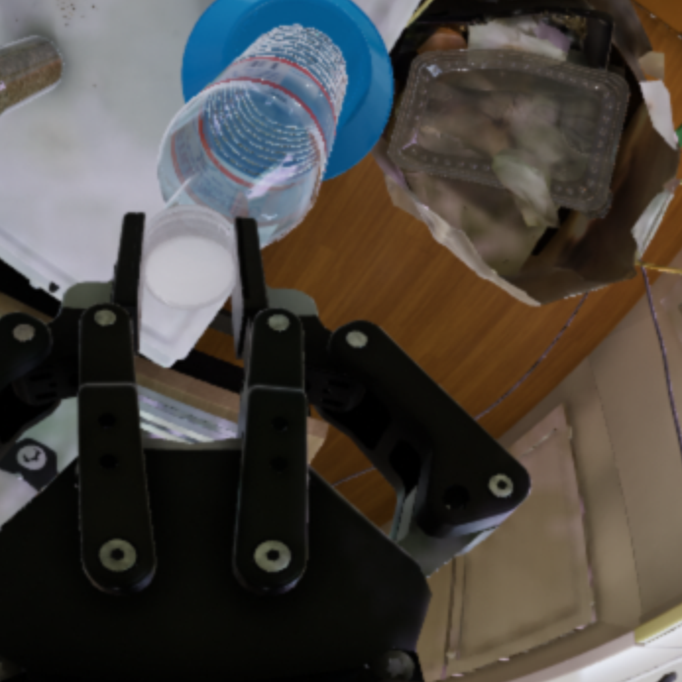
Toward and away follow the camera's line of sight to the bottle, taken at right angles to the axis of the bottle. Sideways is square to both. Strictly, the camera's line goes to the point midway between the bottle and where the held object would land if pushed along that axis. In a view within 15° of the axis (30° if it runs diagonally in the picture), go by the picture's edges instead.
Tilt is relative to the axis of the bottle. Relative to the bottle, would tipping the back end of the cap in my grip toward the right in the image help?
No
